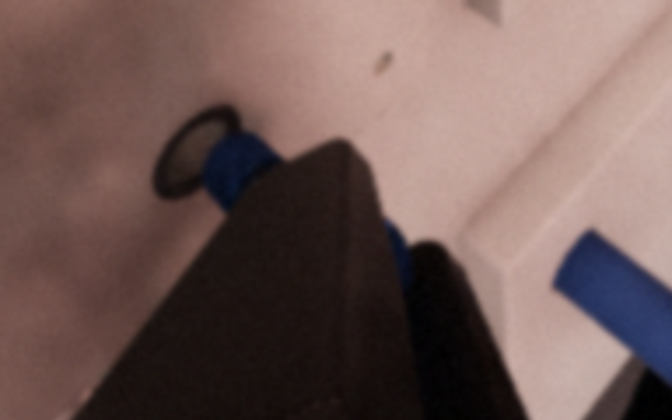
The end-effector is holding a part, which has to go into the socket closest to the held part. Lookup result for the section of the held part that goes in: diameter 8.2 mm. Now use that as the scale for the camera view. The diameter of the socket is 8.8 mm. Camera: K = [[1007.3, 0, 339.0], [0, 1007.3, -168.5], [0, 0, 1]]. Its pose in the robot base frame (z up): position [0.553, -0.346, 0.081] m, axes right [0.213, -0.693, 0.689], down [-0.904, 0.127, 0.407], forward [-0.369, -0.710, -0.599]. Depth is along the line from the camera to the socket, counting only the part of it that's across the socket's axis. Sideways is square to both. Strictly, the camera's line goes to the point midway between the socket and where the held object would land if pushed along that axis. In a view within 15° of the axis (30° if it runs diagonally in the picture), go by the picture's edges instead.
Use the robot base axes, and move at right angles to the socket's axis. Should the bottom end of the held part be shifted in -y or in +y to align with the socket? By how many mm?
+y, 1.4 mm
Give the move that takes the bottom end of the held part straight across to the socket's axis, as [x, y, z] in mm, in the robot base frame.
[-1.2, 1.4, 0.0]
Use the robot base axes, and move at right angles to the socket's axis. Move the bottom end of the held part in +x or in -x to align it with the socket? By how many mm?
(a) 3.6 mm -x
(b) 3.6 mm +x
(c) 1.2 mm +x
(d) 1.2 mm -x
d
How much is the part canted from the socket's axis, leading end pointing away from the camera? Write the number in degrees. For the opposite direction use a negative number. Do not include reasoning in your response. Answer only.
27
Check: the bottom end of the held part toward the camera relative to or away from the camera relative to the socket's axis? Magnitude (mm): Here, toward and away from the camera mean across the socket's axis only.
0.0 mm
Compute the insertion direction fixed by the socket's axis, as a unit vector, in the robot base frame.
[0.00, 0.00, -1.00]
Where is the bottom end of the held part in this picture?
(234, 165)
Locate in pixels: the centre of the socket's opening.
(198, 153)
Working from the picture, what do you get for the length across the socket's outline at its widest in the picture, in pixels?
81 px
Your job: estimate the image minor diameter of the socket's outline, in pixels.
41 px
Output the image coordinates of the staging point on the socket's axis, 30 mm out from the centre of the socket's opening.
(385, 338)
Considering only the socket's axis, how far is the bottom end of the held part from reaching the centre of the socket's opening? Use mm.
4.6 mm
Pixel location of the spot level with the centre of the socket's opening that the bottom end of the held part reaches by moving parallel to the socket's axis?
(210, 141)
